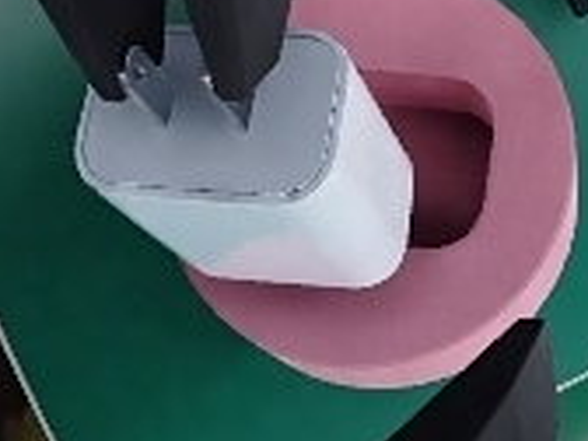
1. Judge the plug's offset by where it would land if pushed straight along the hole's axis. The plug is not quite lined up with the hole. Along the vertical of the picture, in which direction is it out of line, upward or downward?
Downward
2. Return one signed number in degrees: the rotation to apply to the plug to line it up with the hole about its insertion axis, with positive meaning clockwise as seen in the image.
2
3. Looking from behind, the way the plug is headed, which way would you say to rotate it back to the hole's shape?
Clockwise.
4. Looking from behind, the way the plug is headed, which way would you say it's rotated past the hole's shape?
Counterclockwise.
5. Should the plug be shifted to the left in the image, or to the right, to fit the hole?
It should be shifted to the right.
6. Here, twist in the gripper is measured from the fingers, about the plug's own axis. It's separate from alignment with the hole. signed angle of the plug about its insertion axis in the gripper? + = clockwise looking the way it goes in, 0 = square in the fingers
-3°
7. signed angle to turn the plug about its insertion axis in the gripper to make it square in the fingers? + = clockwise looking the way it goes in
+3°
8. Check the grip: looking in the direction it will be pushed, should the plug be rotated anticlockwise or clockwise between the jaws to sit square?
It should be rotated clockwise between the jaws.
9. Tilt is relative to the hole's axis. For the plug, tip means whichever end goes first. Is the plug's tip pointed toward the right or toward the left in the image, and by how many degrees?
Toward the right, 4°
